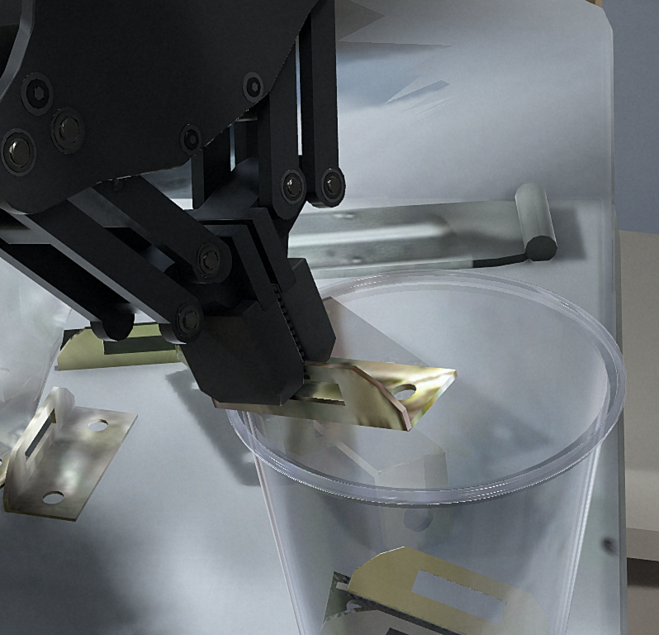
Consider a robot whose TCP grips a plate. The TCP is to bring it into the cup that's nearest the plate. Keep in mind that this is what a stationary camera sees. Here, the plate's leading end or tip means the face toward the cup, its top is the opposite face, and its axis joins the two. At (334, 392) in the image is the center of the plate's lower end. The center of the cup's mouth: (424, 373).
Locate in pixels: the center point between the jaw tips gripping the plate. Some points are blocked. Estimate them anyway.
(288, 408)
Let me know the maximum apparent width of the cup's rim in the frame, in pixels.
373
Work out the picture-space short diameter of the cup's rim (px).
211
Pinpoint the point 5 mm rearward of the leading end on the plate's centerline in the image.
(326, 368)
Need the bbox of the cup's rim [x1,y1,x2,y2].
[237, 275, 610, 485]
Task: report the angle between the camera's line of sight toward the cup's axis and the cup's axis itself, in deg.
56
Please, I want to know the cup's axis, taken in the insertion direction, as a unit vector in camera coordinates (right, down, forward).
[0.07, 0.84, 0.54]
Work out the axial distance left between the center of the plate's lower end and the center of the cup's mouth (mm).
7
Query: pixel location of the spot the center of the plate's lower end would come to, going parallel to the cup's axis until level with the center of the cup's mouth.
(336, 425)
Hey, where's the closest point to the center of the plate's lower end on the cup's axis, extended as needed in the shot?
(422, 340)
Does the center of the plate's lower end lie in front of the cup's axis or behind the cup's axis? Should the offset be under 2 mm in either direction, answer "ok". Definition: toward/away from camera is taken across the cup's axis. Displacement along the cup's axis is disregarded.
In front
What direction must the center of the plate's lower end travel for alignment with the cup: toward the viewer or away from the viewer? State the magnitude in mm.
15 mm away
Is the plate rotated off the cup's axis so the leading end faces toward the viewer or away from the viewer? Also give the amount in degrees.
3° toward
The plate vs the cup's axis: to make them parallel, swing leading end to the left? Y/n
Yes
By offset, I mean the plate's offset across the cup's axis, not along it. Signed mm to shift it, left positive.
-15 mm
